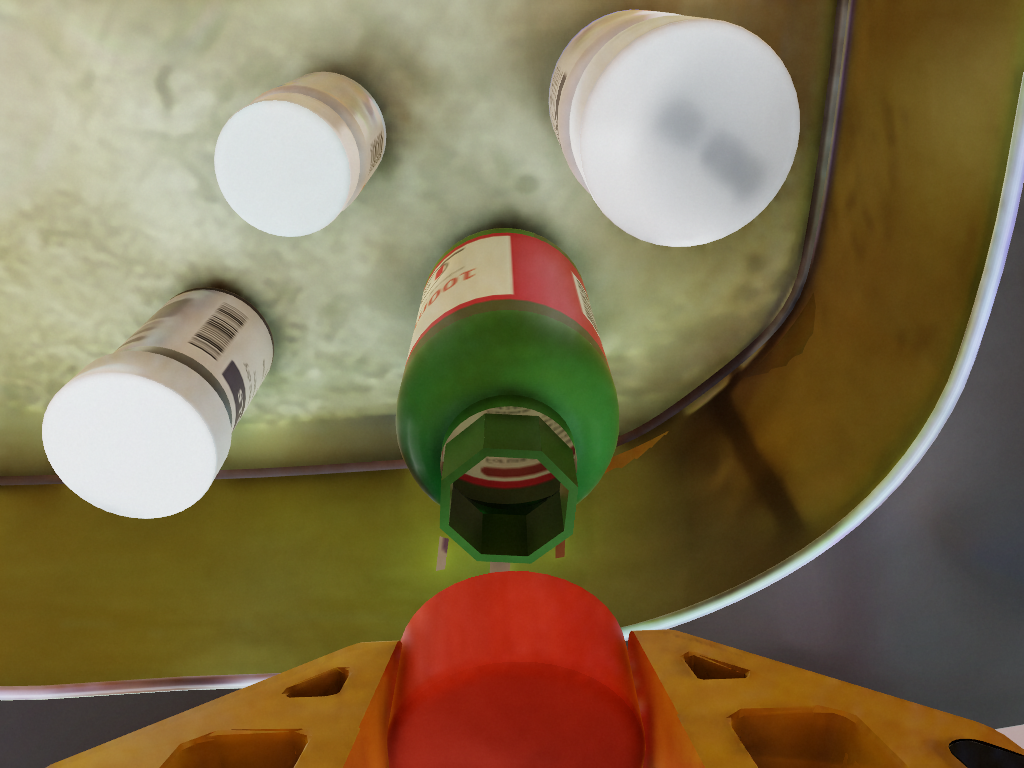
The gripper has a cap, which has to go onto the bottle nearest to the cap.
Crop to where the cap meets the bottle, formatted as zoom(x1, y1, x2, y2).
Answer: zoom(230, 228, 770, 768)
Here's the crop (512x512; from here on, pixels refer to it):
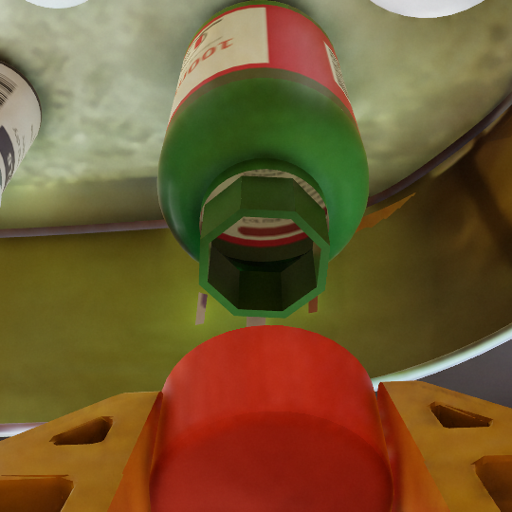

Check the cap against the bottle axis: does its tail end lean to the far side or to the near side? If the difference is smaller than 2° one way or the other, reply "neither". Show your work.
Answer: Leading end at (267, 409)
10 mm back along its center line: (270, 473)
If it were straight, that would be at (269, 474)
The difference has a component of 0.8 px to the near side
At about 6.17 px/mm, that's 0.8 / 6.17 = 0.1 mm
Its tail end leans asin(0.1 / 10) = 1° that way, so its leading end points to the far side
Answer: neither

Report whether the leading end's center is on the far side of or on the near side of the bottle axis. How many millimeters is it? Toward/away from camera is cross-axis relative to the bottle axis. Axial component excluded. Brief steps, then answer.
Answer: Leading end at (267, 409), bottle at (263, 266)
Gap along the axis ≈ 29.2 mm
Pushed straight on, it lands at (264, 273)
Its miss has a component of 7.8 px to the far side
Scale that way ≈ 5.14 px/mm
Offset = 7.8 / 5.14 = 1.5 mm
Answer: 1.5 mm to the far side

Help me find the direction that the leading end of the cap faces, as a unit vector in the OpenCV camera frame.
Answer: [-0.02, -0.43, 0.90]

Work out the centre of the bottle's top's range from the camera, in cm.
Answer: 12.3 cm

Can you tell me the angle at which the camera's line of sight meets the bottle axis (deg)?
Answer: 35
